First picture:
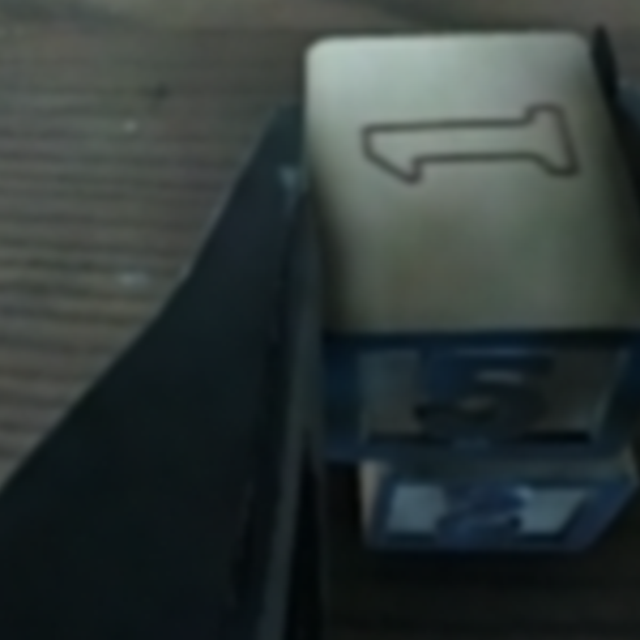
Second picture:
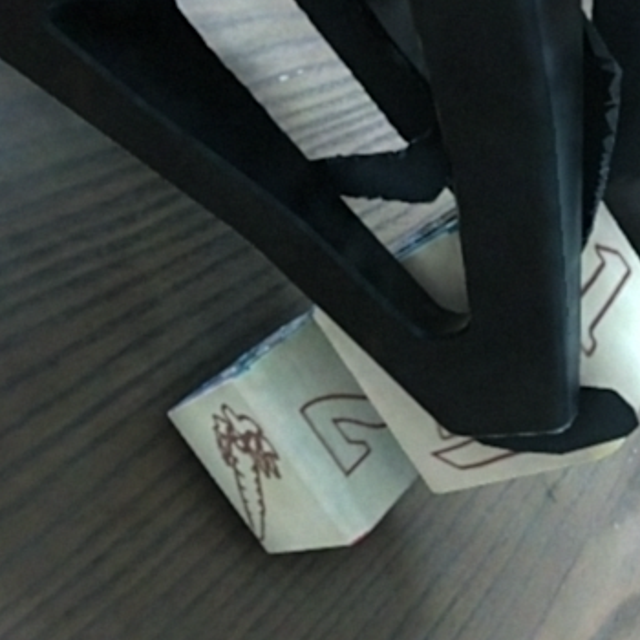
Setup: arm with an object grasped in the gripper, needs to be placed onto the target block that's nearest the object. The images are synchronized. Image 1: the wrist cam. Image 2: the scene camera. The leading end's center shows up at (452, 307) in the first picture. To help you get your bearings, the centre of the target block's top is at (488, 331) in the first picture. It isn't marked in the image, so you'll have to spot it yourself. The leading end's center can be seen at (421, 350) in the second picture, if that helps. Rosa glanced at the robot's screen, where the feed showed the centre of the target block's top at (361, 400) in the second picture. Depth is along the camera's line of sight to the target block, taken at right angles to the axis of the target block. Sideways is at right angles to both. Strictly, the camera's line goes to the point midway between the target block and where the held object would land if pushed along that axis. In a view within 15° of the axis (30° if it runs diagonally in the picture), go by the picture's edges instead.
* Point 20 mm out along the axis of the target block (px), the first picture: (516, 254)
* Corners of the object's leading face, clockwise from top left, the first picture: (321, 187), (552, 181), (621, 462), (324, 465)
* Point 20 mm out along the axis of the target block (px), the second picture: (444, 369)
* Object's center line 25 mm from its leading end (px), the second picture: (557, 292)
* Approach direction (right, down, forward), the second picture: [-0.56, 0.33, 0.76]
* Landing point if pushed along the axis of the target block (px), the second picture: (378, 369)
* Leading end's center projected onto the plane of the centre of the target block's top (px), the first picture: (440, 347)

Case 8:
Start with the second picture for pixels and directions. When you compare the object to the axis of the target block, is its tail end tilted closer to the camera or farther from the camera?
Farther

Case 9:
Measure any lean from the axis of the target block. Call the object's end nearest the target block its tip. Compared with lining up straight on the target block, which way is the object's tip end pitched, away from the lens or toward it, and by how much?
Toward the lens, 4°

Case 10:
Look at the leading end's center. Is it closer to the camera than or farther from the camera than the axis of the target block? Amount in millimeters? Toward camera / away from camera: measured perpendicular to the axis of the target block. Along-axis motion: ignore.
Farther, 5.5 mm

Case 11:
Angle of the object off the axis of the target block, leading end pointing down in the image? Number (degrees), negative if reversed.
0

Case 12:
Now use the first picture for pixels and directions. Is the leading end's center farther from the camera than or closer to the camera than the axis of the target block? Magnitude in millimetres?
Closer, 4.4 mm

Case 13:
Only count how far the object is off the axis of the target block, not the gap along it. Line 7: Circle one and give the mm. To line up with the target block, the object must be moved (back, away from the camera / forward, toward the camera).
Back, away from the camera, 4.4 mm
